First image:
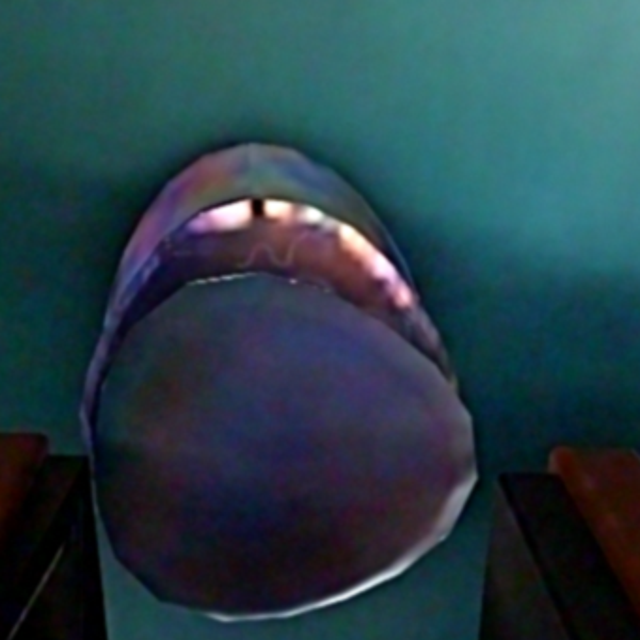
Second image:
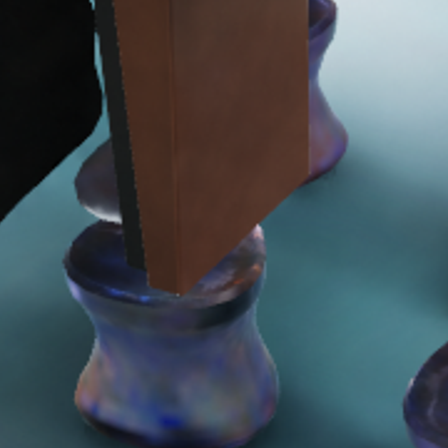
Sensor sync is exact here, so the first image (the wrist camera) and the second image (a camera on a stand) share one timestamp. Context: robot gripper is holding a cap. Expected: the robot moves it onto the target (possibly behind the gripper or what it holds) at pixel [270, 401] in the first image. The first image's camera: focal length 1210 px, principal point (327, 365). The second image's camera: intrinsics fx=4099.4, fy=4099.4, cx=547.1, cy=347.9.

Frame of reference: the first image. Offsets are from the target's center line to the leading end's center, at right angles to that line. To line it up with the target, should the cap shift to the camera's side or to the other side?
the other side
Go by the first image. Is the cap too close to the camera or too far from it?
Too close
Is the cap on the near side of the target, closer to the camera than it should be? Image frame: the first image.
Yes
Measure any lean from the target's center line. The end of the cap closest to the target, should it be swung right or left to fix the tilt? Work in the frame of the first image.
It should be swung left.
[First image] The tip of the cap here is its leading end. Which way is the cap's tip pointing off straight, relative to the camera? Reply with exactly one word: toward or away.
toward
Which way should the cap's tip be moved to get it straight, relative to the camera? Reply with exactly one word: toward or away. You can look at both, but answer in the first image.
away
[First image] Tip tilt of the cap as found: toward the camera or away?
As found, the tip is tilted 5° toward the camera.
